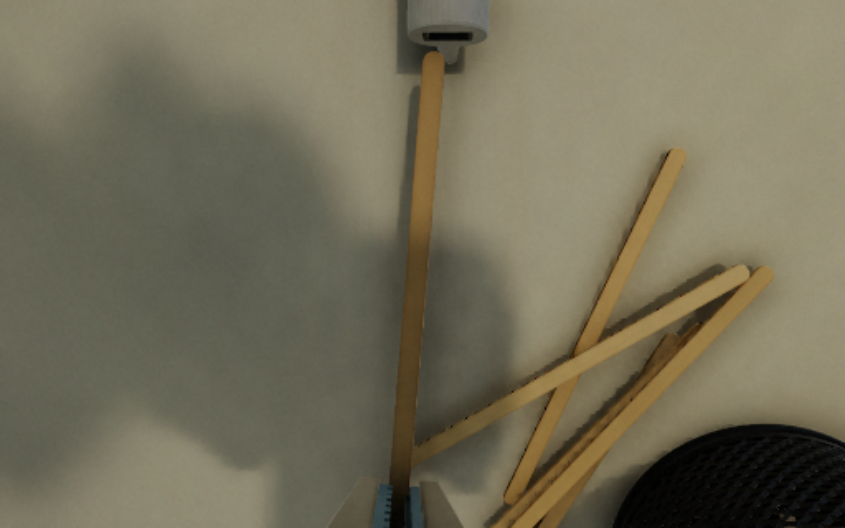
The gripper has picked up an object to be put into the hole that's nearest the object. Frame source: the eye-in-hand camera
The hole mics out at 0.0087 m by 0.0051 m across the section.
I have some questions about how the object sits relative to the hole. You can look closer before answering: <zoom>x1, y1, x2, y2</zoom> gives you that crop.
<zoom>320, 10, 510, 200</zoom>
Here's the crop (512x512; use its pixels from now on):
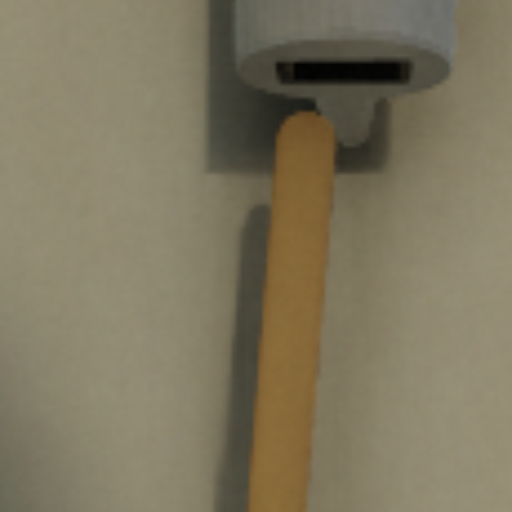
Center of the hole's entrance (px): (343, 71)
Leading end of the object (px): (309, 114)
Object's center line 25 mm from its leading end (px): (283, 432)
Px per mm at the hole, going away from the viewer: 3.7
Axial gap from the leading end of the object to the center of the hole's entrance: 3.0 mm
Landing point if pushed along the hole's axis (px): (309, 73)
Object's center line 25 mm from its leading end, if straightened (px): (303, 434)
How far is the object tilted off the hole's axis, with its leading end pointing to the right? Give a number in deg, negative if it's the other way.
4
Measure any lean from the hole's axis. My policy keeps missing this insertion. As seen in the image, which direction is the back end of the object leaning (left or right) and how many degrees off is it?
Left, 4 degrees
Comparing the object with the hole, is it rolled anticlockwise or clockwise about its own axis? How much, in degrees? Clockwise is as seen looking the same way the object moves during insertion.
Hard to tell from this view: somewhere between 1° anticlockwise and 36° anticlockwise. I'd look again from closer, or from another side.
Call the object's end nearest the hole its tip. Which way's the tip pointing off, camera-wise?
Away from the camera.
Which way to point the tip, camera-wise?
Toward the camera.
